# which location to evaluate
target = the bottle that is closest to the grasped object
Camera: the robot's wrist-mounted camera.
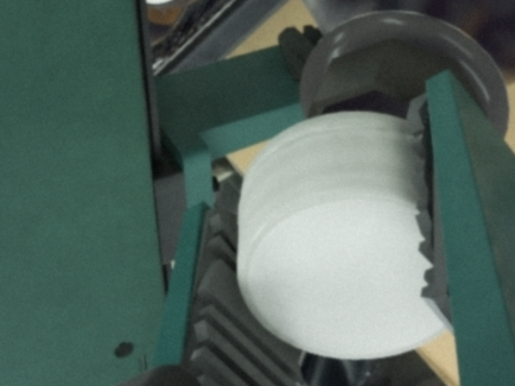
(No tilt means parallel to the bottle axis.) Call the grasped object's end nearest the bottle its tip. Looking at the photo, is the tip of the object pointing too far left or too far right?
It's pointing too far left.

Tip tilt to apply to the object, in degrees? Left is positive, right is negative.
-15°

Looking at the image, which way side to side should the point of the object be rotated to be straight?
Right

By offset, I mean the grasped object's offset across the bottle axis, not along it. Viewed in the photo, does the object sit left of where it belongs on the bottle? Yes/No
Yes

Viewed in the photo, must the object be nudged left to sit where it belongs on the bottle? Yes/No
No
